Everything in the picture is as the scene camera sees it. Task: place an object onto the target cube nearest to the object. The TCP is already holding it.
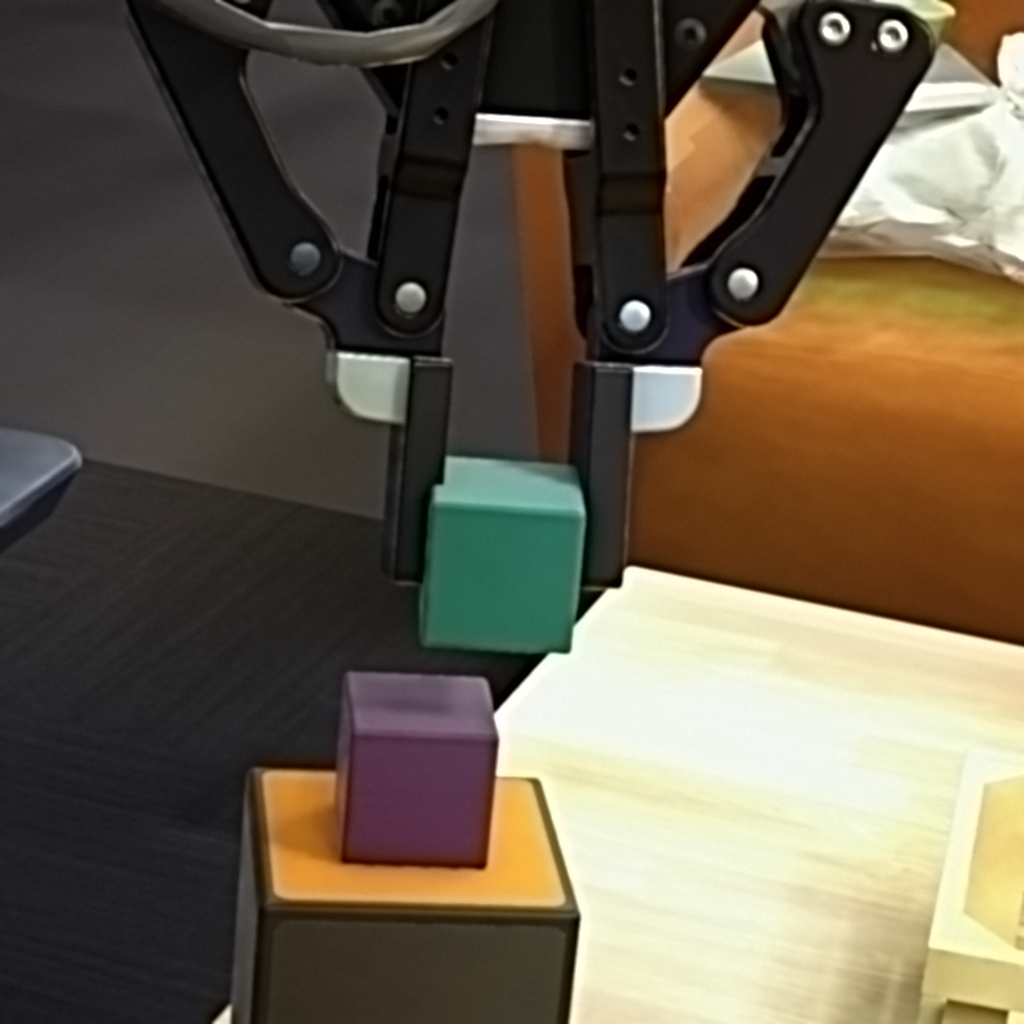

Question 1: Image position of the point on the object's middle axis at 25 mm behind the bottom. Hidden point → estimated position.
(506, 484)

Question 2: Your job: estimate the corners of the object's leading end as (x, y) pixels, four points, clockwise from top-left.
(419, 593), (564, 603), (572, 657), (419, 647)

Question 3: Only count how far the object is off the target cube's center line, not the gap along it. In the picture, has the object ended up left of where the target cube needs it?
No

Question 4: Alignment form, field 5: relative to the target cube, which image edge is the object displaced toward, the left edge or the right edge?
Right edge

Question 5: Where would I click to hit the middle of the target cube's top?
(421, 702)

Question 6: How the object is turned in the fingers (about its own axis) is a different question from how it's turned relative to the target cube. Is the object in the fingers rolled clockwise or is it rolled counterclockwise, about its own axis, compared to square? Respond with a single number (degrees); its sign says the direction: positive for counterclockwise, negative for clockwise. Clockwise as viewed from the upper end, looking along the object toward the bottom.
-5

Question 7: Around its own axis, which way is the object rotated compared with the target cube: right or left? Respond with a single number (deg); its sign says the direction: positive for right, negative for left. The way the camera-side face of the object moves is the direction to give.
-4

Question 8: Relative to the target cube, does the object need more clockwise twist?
No.

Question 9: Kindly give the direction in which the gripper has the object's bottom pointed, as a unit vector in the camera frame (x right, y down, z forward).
[-0.08, 0.94, 0.32]

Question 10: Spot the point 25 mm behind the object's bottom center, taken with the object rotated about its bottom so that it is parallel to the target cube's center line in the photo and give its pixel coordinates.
(507, 485)

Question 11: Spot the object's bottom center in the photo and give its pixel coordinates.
(494, 624)

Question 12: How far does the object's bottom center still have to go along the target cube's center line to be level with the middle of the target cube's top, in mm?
16.3 mm

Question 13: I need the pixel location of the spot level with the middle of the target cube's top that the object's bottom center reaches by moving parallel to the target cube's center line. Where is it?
(485, 713)

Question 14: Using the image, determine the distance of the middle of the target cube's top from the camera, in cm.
51.8 cm

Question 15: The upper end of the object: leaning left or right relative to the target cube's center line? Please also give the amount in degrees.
Left, 1°

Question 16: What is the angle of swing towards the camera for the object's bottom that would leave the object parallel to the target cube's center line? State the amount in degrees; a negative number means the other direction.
-1

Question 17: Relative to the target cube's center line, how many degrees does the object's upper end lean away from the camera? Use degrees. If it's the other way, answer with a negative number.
1

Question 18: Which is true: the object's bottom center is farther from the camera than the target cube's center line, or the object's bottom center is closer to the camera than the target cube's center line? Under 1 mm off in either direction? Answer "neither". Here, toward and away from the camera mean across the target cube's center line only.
Closer

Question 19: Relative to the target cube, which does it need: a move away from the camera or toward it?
away

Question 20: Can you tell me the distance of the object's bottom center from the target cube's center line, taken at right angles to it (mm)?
11.2 mm
